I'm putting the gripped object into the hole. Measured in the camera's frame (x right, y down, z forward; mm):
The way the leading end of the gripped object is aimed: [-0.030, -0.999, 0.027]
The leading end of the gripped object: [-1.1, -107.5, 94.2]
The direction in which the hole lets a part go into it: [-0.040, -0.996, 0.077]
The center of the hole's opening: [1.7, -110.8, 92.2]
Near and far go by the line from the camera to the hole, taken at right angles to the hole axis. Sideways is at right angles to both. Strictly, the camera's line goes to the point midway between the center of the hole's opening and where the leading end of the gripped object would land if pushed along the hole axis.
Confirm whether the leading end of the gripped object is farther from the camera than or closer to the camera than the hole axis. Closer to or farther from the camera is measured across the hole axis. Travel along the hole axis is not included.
Farther

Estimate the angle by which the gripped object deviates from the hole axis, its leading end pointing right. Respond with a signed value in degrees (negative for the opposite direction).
1

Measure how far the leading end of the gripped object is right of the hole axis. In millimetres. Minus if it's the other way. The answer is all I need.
-3.1

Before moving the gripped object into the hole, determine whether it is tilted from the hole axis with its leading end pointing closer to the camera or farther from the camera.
Closer
